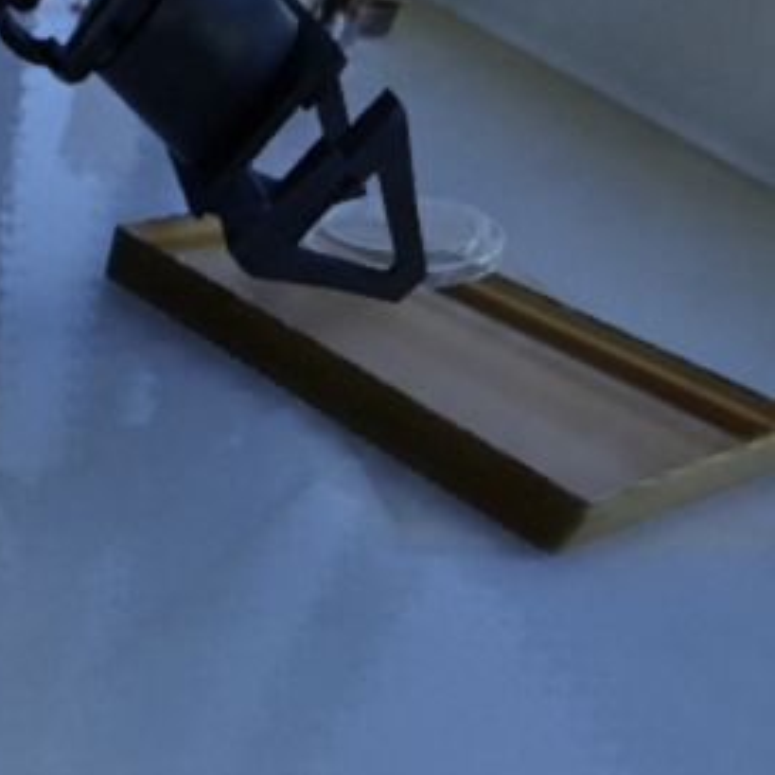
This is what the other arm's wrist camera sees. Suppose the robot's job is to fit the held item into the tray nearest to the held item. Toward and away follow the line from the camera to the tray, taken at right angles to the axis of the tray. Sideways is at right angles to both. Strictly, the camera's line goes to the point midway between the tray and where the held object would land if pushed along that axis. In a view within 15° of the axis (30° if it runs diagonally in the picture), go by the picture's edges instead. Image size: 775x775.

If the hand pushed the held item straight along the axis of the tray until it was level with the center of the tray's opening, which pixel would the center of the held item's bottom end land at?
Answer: (380,281)
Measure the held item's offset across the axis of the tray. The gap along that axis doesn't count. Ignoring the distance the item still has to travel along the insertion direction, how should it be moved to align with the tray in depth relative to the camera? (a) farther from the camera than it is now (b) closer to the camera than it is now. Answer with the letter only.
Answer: b
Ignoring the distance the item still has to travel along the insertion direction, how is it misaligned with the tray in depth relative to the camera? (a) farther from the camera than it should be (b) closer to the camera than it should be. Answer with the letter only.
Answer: a
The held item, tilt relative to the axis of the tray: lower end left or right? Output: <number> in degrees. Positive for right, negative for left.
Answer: 5.7
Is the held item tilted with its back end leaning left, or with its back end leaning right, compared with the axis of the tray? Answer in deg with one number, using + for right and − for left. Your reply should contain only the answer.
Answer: -5.7
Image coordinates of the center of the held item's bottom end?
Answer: (394,249)
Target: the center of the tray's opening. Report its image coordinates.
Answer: (420,313)
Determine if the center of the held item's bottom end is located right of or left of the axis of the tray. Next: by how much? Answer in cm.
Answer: 2.17 cm left
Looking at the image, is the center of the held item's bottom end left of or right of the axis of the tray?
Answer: Left
